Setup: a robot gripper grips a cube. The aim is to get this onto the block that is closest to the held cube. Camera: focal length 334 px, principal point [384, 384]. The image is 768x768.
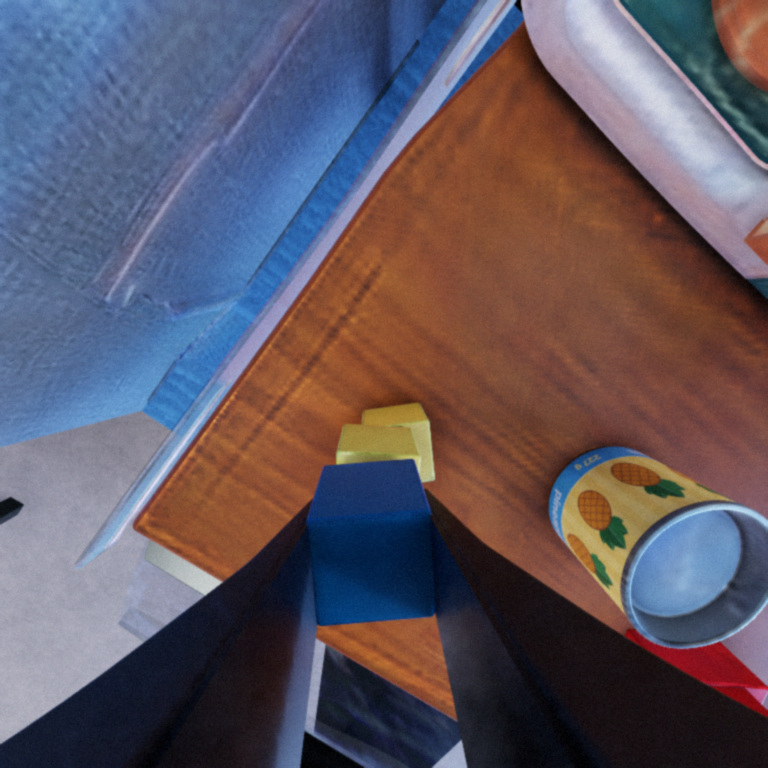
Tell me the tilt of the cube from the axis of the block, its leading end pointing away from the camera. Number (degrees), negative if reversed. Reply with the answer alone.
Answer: 1.1
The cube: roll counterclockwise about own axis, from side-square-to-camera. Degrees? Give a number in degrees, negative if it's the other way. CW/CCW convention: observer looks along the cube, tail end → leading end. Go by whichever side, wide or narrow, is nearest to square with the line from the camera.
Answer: 3.2
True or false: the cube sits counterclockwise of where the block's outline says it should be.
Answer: True.
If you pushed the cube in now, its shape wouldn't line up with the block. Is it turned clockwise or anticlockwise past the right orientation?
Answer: It's turned anticlockwise past it.
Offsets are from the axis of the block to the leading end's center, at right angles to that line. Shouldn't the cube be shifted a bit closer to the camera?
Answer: No
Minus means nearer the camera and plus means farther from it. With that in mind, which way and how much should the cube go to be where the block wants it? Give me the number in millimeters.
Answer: +1.8 mm
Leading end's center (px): [372, 504]
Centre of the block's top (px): [377, 494]
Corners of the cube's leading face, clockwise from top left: [322, 464], [414, 457], [418, 541], [331, 548]
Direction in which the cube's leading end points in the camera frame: [-0.04, -0.20, 0.98]
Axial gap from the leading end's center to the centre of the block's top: 8.7 mm
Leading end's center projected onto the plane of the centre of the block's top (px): [371, 489]
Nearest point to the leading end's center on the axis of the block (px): [377, 508]
